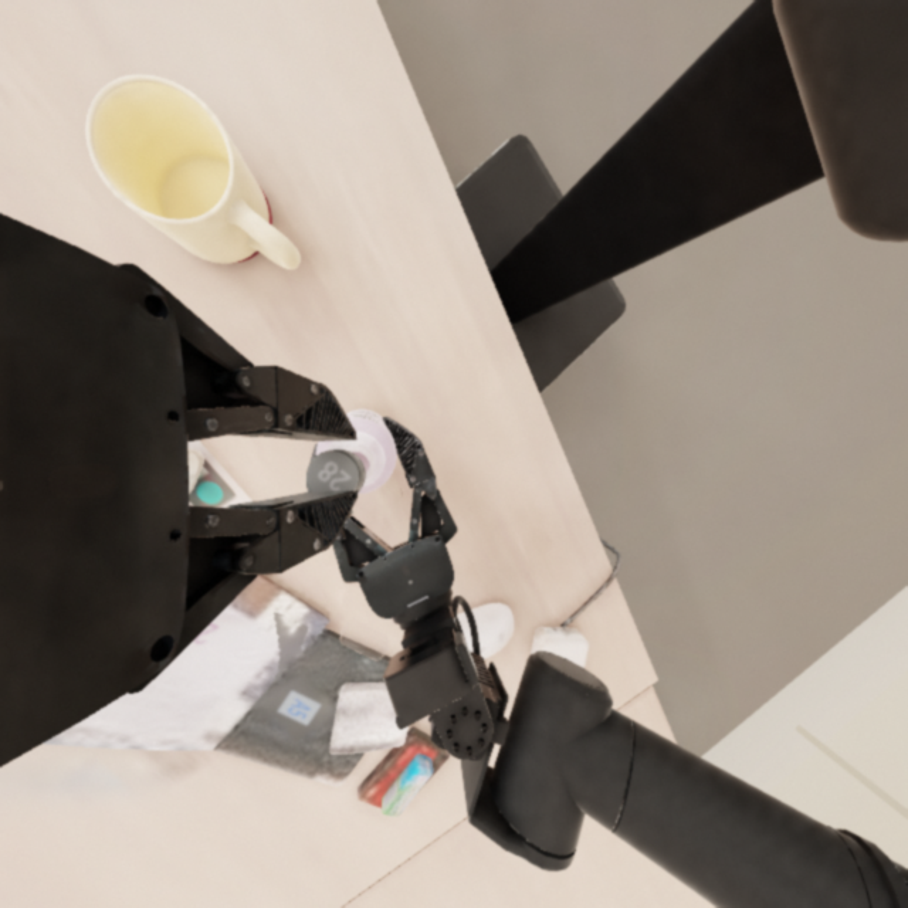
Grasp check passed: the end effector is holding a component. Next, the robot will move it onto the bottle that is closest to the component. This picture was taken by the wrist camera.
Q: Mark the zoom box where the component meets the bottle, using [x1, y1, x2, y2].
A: [250, 350, 400, 500]
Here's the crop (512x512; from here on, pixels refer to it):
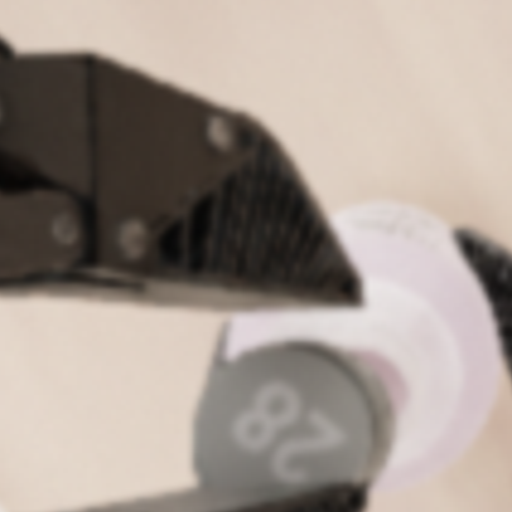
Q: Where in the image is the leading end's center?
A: (308, 427)
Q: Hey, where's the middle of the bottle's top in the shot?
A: (355, 402)
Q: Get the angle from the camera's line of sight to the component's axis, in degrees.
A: 13.4 degrees
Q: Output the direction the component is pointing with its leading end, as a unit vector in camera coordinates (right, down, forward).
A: [-0.10, 0.02, 0.99]
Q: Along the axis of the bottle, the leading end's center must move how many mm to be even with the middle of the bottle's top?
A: Hard to tell from nearly end-on: probably 8 to 32 mm. A side view would settle it.
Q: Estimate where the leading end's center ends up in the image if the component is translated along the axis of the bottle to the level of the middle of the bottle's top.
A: (320, 398)
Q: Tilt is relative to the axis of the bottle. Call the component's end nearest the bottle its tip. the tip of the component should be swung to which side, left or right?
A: left
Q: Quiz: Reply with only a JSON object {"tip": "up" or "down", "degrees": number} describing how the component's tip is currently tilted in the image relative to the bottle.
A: {"tip": "down", "degrees": 11.5}
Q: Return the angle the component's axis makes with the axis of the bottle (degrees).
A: 13.6 degrees
